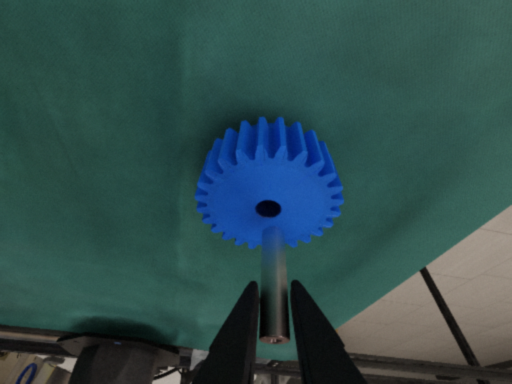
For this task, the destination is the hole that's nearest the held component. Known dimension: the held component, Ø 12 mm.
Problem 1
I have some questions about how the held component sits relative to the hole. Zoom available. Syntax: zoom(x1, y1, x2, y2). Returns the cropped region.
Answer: zoom(210, 180, 360, 330)
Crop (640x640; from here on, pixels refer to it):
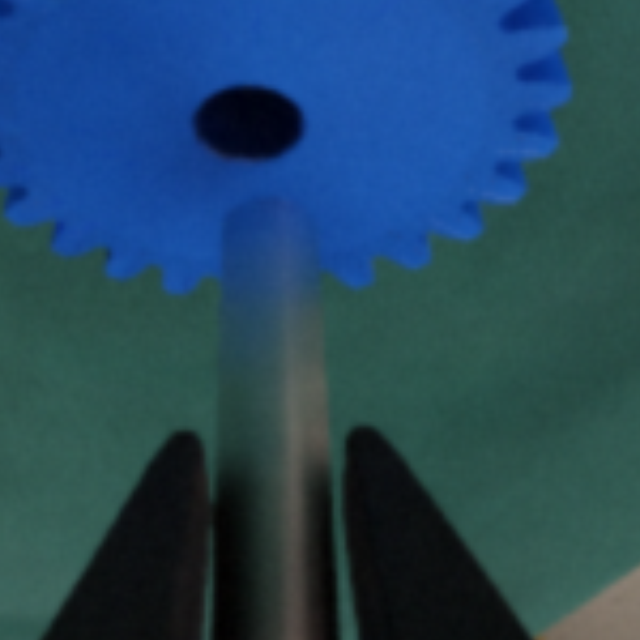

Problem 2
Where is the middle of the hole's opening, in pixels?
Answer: (248, 126)

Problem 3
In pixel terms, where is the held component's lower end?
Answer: (269, 223)

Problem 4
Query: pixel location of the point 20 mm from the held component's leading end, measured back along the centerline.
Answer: (271, 373)

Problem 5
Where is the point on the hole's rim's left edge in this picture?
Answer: (195, 126)

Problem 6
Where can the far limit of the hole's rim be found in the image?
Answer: (248, 161)

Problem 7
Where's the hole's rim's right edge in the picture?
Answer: (300, 125)

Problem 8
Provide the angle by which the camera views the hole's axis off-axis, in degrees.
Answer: 47

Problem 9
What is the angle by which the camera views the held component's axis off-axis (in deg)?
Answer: 55

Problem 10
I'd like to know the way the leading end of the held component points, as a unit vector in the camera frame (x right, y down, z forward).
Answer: [0.04, -0.71, 0.70]

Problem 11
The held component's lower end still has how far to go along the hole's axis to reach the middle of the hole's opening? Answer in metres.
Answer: 0.0109 m

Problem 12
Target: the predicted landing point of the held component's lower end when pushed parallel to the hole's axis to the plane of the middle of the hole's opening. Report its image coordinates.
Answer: (268, 157)

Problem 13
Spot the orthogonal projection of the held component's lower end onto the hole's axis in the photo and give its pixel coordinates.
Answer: (248, 192)

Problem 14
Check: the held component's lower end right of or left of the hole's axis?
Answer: right

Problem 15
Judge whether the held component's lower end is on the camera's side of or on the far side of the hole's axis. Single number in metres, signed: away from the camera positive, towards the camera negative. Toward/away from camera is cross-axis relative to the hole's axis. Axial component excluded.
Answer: 0.0062

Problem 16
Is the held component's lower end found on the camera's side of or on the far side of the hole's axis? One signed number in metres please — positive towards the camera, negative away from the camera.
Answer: -0.0062

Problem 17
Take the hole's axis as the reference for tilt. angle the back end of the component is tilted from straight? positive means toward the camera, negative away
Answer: -3°

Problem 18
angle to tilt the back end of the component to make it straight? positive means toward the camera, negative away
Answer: +3°
